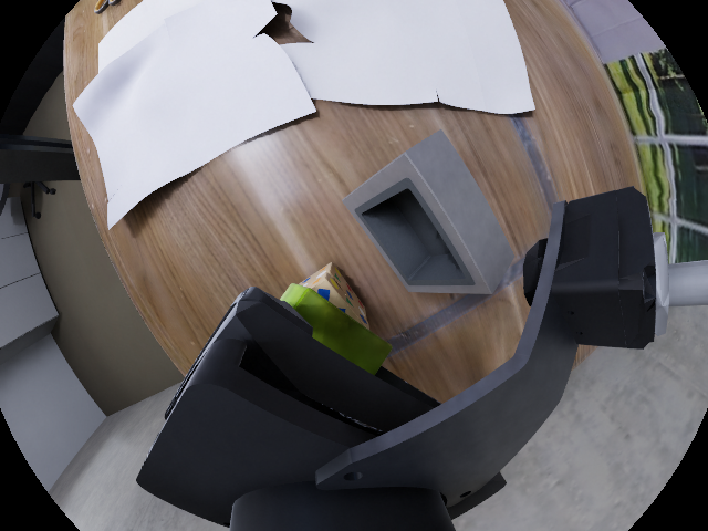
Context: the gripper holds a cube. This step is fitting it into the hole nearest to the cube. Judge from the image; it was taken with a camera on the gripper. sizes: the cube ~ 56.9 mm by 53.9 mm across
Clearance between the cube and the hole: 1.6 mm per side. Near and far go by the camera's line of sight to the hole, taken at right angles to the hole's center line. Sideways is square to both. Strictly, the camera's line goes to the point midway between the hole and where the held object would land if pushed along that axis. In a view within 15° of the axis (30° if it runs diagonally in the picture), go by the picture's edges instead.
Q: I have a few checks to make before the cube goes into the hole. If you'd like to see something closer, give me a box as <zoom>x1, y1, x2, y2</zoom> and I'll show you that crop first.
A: <zoom>270, 140, 540, 410</zoom>
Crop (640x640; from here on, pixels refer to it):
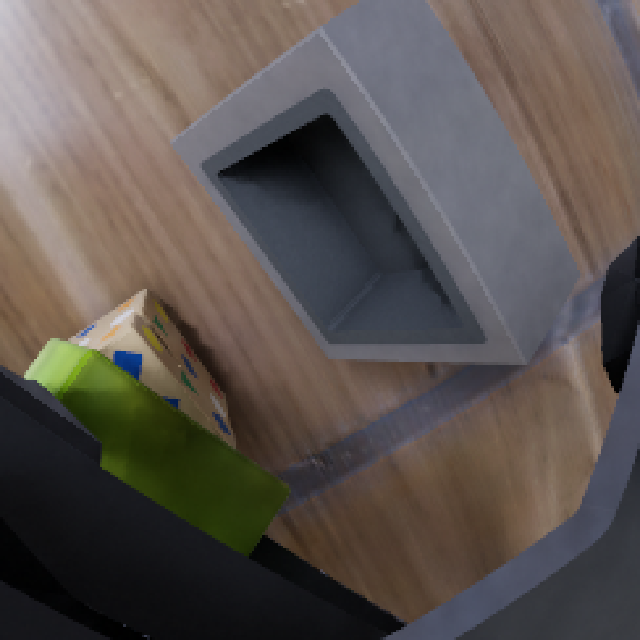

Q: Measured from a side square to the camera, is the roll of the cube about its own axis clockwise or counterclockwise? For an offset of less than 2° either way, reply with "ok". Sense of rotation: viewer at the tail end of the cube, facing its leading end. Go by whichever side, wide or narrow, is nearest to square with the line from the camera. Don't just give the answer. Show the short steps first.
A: Across its leading end, its midline runs from (69, 339) to (243, 463)
Square to the camera, that would run from (67, 341) to (256, 468)
So it's rolled about 20° clockwise
Answer: Clockwise

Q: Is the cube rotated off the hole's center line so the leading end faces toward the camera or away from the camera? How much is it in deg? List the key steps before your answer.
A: If it were straight, the cube would be seen about 79° from end-on
It's seen about 86° from end-on
Its tail end leans 86 - 79 = 7° away from the camera, so its leading end points toward the camera
Answer: Toward, 7°

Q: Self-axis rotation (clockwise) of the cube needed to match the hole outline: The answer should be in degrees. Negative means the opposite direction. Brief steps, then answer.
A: Across its leading end, its midline runs from (69, 339) to (243, 463)
Matched to the hole, that would run from (68, 339) to (244, 463)
So it's rolled about 1° clockwise
Answer: -1

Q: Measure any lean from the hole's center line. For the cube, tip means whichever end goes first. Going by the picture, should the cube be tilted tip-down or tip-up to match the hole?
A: tip-down

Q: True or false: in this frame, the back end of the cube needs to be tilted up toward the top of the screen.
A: True

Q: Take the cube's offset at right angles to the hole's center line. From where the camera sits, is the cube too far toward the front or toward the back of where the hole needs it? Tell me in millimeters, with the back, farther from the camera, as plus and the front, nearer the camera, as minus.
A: +14.9 mm

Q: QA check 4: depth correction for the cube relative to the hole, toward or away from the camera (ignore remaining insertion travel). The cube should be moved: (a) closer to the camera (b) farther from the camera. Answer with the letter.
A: a

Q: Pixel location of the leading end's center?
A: (161, 406)

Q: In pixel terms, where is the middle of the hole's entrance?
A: (330, 242)

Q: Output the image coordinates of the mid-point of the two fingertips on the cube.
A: (122, 473)

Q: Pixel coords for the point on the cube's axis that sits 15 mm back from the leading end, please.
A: (127, 456)

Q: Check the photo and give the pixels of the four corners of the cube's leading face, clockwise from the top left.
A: (52, 335), (93, 346), (295, 489), (205, 444)

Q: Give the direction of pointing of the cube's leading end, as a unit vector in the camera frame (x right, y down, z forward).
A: [0.55, -0.80, 0.24]

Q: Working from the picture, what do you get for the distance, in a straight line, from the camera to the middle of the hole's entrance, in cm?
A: 16.3 cm

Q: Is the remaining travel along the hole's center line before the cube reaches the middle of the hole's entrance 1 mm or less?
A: No

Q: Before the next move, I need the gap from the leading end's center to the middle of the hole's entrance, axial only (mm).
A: 58.2 mm

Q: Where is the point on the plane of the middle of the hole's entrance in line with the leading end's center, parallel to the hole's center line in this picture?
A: (310, 262)
